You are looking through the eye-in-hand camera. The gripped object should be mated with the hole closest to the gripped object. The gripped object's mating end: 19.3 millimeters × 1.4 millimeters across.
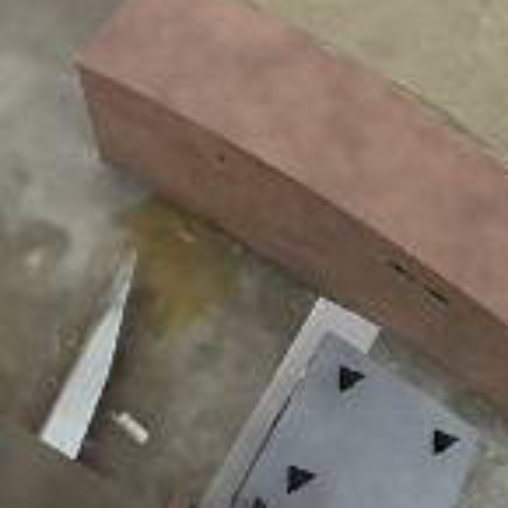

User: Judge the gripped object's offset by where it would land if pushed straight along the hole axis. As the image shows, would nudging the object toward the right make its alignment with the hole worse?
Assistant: No
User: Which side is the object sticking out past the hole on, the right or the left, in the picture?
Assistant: left
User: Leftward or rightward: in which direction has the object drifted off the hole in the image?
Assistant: Leftward
